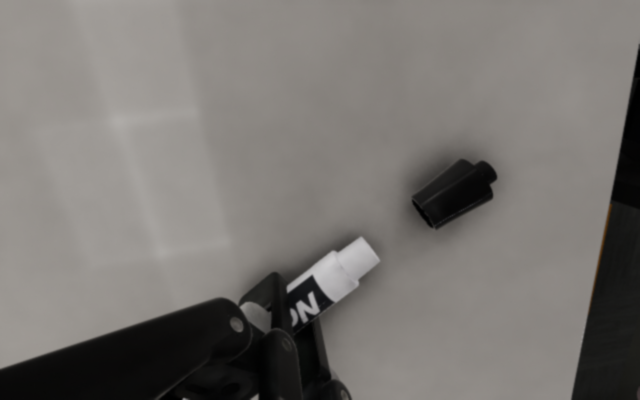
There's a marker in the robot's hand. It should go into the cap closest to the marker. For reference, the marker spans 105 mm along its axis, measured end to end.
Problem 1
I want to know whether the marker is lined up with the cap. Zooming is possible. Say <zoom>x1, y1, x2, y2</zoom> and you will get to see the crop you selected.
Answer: <zoom>280, 160, 520, 400</zoom>
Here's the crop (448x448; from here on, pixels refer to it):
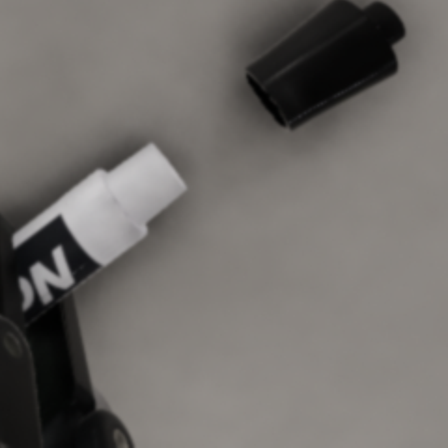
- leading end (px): (168, 165)
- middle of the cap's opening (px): (265, 100)
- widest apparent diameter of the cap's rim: 67 px
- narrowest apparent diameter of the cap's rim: 9 px
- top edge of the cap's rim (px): (245, 73)
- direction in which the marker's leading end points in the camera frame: [0.78, -0.62, -0.11]
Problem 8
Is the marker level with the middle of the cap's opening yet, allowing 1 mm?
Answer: no
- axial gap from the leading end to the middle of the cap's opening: 24 mm
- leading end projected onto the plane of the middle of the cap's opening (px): (264, 102)
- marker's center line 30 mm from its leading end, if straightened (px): (52, 243)
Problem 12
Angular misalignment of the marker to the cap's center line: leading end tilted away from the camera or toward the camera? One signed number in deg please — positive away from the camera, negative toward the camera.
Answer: -1
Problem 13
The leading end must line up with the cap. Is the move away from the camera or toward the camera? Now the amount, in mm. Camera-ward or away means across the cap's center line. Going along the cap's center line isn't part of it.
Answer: Can't tell exactly from this view: somewhere between 11 mm toward and 0 mm. A closer look or another angle would help.
